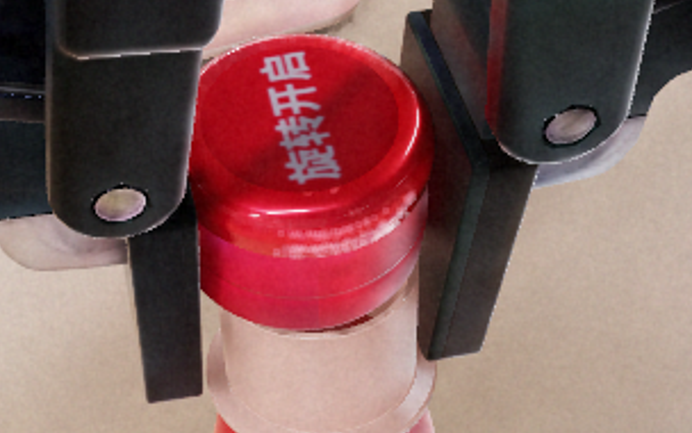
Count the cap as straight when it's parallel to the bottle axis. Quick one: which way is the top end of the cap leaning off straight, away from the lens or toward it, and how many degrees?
Toward the lens, 11.0°
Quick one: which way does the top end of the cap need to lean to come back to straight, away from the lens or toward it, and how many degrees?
Away from the lens, 11.0°
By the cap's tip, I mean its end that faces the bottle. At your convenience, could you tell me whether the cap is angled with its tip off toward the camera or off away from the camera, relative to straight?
Away
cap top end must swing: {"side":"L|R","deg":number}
{"side":"L","deg":2.2}
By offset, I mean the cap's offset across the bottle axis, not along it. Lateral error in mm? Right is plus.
-1.9 mm
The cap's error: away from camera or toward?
Away from the camera.
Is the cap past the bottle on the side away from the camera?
Yes
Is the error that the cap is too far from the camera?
Yes
